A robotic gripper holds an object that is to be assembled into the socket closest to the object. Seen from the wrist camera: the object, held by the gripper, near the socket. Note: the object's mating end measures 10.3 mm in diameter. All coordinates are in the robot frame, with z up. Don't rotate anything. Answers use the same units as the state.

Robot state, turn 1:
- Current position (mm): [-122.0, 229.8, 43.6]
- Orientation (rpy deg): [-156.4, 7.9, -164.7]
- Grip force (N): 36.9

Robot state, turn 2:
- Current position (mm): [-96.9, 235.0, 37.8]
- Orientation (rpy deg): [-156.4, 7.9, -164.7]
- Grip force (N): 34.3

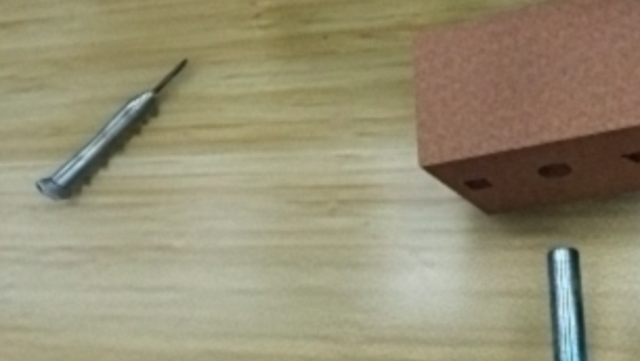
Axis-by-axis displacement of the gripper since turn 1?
[25.1, 5.2, -5.8]

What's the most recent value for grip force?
34.3 N
